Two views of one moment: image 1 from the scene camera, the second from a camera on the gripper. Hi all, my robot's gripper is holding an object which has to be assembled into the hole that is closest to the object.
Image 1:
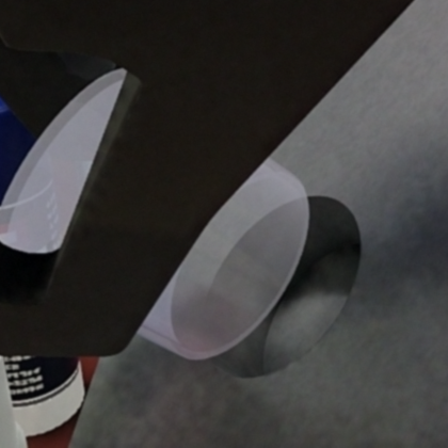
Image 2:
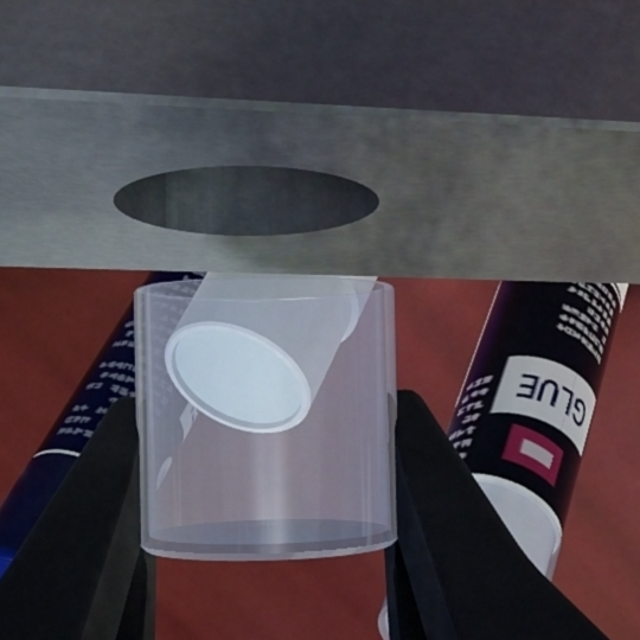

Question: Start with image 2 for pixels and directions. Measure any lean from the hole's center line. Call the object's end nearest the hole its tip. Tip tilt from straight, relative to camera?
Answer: 6° toward the camera.
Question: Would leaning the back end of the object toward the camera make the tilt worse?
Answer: No
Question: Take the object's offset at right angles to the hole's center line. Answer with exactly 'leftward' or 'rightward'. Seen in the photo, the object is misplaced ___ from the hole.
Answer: rightward
